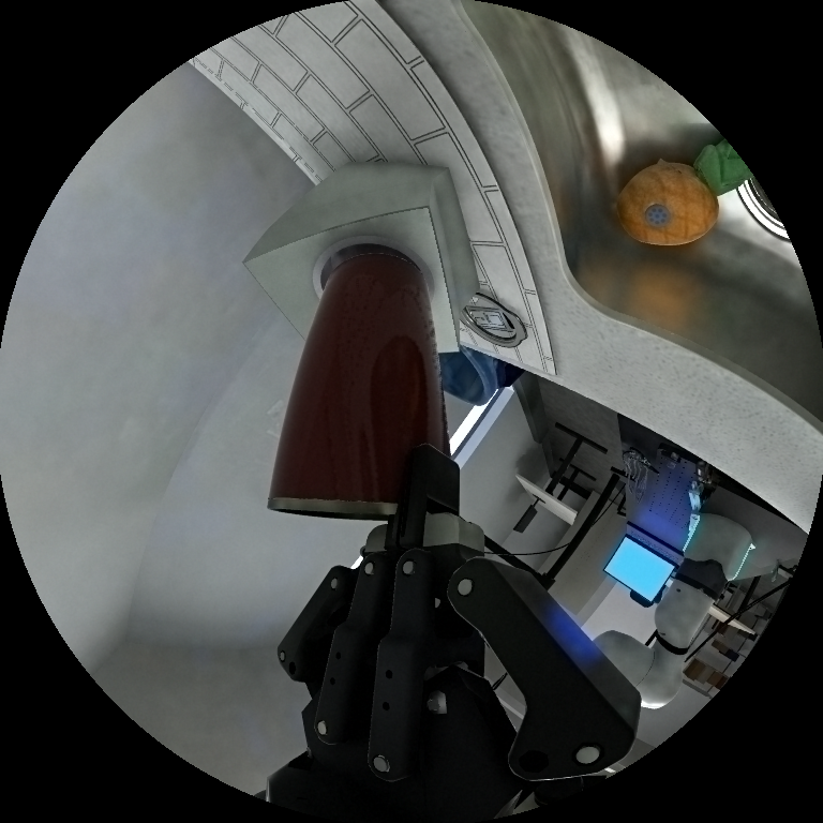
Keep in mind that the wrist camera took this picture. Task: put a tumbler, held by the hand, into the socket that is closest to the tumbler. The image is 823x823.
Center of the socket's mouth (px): (372, 287)
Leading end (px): (377, 292)
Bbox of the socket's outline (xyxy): [320, 243, 425, 323]
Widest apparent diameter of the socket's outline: 106 px
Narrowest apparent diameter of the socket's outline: 78 px
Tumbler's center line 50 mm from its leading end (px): (371, 351)
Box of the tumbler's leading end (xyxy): [327, 251, 427, 324]
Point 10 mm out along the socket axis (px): (369, 297)
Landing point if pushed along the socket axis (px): (377, 289)
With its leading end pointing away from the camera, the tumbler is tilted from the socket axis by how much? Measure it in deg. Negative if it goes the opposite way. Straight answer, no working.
0
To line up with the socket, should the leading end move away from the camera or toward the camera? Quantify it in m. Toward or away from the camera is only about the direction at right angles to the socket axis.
Toward, 0.0002 m
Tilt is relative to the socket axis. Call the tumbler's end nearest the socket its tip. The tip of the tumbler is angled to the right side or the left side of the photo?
It is angled to the left side.
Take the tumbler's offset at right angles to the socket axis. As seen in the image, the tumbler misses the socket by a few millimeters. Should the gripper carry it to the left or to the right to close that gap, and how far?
To the left, 4.0 mm
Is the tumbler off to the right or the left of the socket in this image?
The right
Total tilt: 5°
